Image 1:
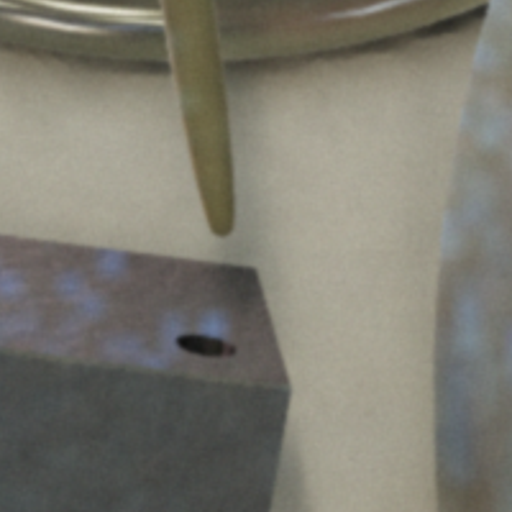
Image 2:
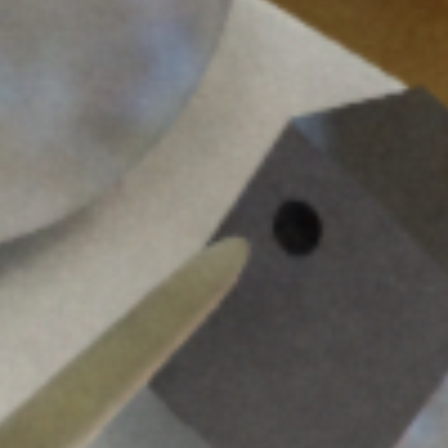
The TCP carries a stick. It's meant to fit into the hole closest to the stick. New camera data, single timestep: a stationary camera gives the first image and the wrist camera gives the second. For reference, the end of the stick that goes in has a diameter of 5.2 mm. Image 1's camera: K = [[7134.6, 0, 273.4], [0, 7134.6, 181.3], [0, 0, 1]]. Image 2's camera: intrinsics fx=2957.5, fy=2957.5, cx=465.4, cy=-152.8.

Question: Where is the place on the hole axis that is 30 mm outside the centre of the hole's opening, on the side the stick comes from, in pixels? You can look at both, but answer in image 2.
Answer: (137, 276)
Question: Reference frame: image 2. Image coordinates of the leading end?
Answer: (237, 247)
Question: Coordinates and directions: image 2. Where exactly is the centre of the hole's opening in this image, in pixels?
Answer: (297, 228)
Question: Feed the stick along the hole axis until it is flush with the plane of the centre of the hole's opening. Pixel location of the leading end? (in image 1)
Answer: (203, 346)
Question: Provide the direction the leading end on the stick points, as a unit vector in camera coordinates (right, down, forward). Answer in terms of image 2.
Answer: [0.09, -0.03, 1.00]
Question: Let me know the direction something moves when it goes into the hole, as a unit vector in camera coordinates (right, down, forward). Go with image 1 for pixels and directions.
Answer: [-0.17, 0.94, 0.29]
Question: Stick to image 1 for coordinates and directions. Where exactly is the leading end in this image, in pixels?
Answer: (223, 233)
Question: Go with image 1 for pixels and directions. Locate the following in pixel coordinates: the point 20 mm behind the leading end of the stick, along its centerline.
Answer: (198, 70)
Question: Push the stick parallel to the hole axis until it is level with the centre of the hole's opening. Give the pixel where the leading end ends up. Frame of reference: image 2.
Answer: (300, 228)
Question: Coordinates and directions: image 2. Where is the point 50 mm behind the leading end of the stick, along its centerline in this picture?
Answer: (142, 339)
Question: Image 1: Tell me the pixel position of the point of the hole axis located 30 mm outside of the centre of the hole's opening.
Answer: (255, 68)
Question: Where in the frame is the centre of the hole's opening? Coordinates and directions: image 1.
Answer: (206, 345)
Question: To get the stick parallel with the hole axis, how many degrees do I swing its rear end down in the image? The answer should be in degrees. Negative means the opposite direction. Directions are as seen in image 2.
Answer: -6
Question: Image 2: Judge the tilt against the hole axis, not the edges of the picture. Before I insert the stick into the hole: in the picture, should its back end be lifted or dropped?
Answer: Lifted
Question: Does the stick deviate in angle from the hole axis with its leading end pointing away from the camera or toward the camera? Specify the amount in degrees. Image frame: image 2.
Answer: Away, 23°
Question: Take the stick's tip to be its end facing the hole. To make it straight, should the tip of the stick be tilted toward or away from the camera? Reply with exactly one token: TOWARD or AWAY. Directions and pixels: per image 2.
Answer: TOWARD
